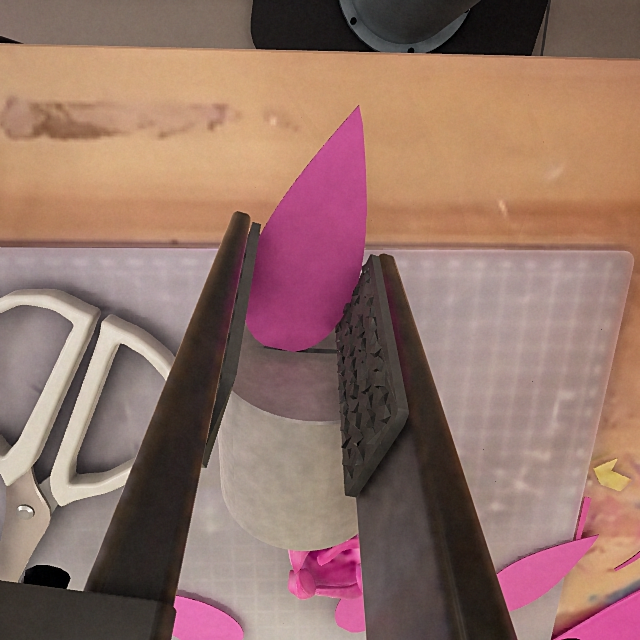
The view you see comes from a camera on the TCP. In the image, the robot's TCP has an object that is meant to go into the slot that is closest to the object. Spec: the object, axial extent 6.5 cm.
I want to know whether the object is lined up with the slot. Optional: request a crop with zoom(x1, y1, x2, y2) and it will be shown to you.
zoom(110, 0, 490, 380)
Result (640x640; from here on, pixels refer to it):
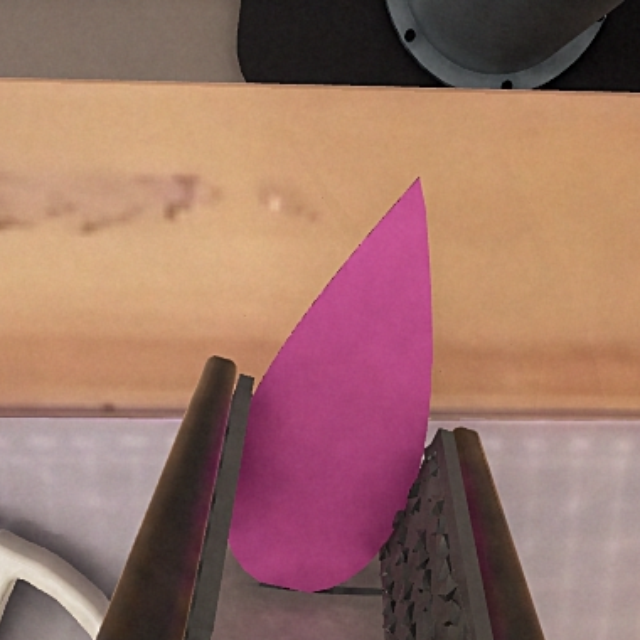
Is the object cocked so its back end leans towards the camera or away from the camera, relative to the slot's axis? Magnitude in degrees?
3 deg towards
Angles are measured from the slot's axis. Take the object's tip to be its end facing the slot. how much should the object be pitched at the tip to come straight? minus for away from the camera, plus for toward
+3°
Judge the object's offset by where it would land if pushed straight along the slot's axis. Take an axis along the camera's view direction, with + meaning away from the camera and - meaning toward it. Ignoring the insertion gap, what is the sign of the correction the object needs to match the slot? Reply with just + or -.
+
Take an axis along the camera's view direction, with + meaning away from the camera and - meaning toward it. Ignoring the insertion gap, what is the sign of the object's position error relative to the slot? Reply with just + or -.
-
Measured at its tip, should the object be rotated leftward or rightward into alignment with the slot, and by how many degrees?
Rightward, 12°
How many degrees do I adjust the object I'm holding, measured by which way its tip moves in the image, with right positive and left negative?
12°
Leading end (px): (284, 586)
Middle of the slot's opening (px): (342, 590)
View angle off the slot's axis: 51 deg
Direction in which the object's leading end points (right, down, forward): [-0.28, 0.75, 0.60]
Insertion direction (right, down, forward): [-0.07, 0.81, 0.58]
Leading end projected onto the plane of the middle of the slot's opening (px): (284, 599)
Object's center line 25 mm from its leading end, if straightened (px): (289, 448)
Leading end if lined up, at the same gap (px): (343, 578)
